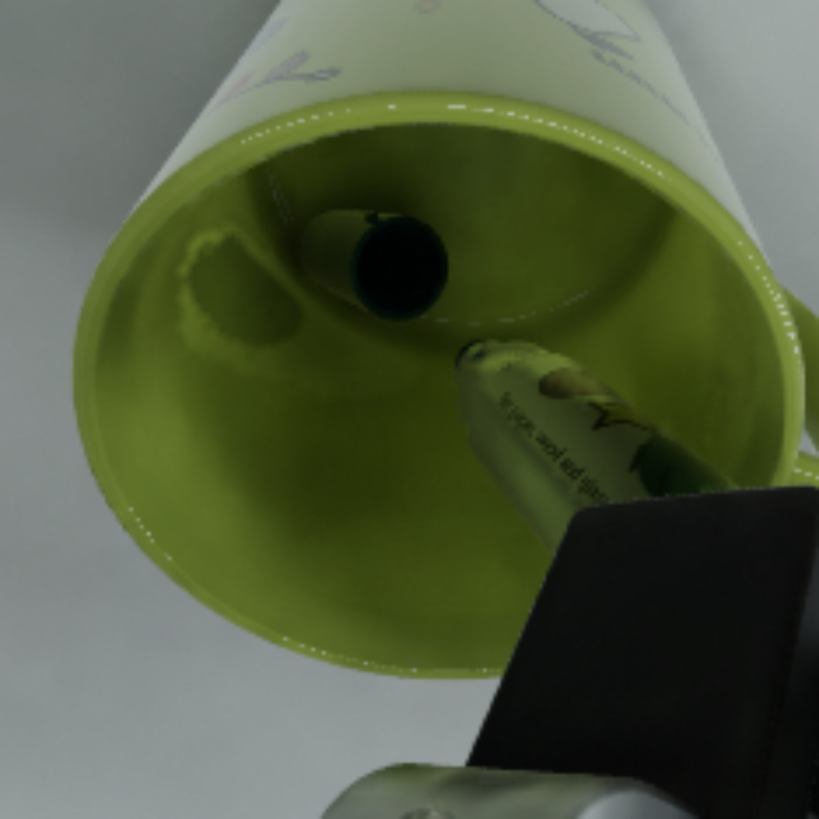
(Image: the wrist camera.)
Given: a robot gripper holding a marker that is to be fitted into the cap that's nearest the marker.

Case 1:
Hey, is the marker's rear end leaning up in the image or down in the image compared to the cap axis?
Down

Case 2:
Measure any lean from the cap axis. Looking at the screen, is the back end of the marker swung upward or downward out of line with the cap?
downward

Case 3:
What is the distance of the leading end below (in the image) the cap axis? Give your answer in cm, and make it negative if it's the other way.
0.89

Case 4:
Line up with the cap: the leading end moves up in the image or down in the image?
Up

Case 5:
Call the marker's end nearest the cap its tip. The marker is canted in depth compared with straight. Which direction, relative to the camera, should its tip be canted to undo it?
Toward the camera

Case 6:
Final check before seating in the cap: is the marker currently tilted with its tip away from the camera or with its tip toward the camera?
It is tilted with its tip 5° away from the camera.

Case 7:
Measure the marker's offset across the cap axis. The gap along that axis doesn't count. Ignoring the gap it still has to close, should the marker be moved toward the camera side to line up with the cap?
No

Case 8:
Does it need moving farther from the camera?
Yes.
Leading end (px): (469, 354)
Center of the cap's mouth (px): (400, 268)
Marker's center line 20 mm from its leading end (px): (521, 405)
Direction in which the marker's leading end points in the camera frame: [-0.42, -0.34, 0.84]
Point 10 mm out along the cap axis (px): (426, 276)
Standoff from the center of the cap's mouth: 3.57 cm
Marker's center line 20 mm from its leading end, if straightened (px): (543, 384)
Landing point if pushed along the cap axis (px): (371, 314)
